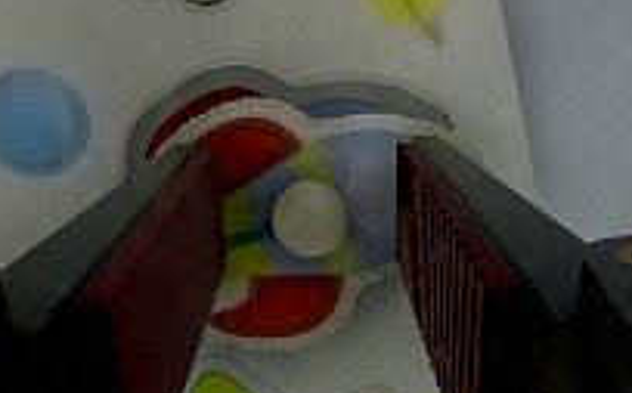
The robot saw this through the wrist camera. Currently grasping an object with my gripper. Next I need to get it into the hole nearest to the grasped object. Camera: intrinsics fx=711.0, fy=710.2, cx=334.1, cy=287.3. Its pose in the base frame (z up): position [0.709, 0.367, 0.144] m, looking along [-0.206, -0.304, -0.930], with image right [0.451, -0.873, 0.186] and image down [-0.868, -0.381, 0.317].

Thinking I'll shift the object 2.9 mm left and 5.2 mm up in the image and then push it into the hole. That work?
Not yet. Swing the object's back end 9° right and 7° down in the image, pivoting on its leading end. Then make that move, and guide it straight in.
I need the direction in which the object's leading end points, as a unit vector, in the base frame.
[-0.03, -0.20, -0.98]
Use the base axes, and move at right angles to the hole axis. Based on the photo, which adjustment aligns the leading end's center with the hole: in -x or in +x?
+x
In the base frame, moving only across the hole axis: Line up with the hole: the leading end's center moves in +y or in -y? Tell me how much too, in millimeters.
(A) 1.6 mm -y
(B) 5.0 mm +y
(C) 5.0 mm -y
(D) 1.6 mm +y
B
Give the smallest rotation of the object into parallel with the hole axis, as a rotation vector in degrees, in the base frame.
[11, -2, 0]
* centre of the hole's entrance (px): (275, 186)
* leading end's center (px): (295, 219)
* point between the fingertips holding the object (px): (309, 207)
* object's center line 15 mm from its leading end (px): (292, 229)
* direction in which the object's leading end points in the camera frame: [-0.02, -0.21, 0.98]
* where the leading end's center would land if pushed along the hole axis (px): (290, 211)
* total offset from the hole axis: 5.9 mm
